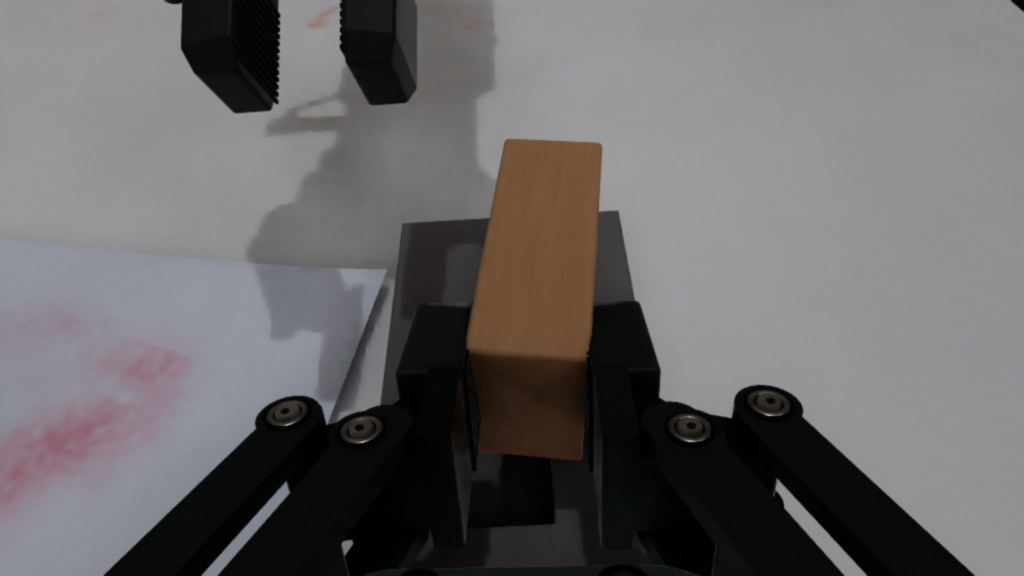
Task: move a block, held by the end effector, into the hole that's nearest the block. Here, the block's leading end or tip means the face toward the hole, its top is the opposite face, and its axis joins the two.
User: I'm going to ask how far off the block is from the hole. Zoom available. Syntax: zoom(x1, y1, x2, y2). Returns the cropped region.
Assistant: zoom(310, 30, 840, 560)
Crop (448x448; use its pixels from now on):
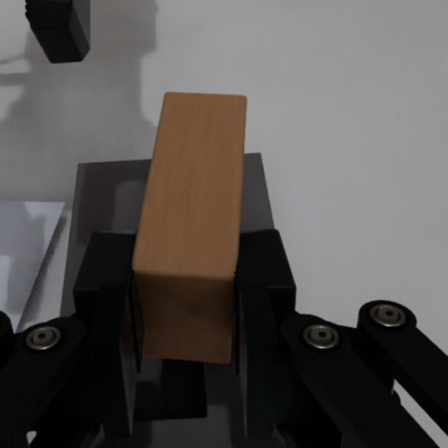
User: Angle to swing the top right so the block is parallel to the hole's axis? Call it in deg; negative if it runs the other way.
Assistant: -1.1
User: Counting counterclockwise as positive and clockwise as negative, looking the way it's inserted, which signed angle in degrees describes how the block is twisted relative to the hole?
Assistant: -8.1°
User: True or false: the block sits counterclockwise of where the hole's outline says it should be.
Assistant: False.
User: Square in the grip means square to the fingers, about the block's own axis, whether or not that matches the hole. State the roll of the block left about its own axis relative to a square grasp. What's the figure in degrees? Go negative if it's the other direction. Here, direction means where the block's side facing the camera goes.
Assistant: 6.2
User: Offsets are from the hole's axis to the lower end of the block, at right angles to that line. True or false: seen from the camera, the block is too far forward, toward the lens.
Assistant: False
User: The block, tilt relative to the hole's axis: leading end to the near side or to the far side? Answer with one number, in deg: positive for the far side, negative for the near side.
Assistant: 2.5
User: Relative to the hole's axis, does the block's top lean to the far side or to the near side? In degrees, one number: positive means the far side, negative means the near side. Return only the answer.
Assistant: -2.5
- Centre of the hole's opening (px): (152, 314)
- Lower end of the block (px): (196, 266)
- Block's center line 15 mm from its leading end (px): (196, 222)
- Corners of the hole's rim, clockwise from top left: (110, 234), (195, 229), (208, 417), (98, 422)
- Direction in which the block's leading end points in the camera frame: [0.04, 0.64, 0.77]
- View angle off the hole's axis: 33.1 degrees
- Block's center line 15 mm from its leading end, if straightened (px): (194, 220)
